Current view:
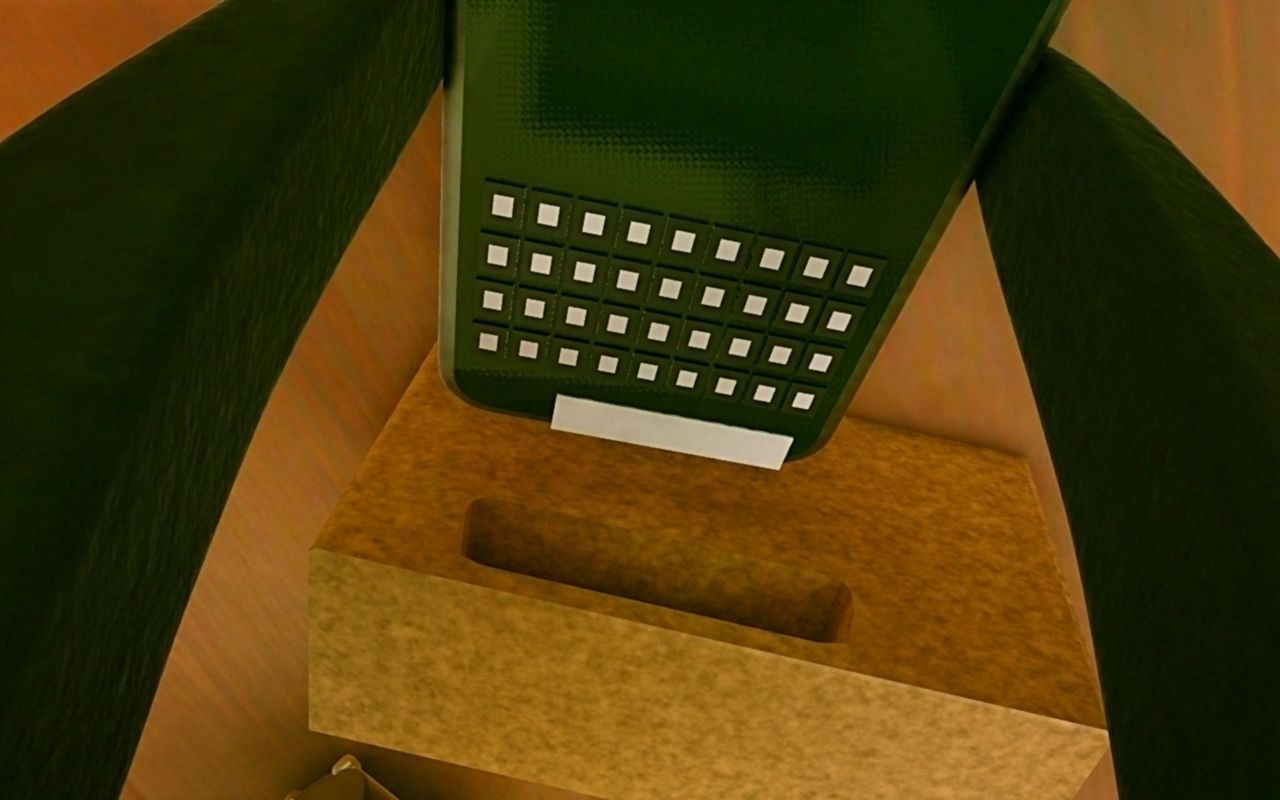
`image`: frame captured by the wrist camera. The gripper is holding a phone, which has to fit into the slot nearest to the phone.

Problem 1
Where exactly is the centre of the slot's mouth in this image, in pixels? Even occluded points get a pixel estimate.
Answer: (656, 568)
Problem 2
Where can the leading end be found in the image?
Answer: (634, 418)
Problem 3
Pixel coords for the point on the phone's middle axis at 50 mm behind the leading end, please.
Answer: (706, 116)
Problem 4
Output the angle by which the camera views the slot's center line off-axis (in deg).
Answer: 47 deg
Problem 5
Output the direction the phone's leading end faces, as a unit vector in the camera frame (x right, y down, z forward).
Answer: [-0.16, 0.67, 0.72]
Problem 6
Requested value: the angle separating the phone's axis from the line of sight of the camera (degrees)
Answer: 43 deg
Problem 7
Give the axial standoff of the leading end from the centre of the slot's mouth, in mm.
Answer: 16.0 mm
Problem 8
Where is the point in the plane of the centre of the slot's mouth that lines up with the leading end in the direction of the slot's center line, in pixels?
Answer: (615, 501)
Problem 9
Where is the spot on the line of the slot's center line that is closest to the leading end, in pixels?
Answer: (678, 483)
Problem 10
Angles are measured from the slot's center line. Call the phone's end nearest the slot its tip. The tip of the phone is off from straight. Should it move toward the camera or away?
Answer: toward
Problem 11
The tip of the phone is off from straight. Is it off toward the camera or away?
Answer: away
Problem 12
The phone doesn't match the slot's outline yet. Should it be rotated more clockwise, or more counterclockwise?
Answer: It should be rotated more clockwise.
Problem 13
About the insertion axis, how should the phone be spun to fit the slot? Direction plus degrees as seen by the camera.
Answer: CW 5°
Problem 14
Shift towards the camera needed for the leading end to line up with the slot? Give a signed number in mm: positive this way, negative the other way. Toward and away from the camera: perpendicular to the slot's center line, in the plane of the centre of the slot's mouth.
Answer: 12.5
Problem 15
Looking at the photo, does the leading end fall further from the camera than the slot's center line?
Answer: yes
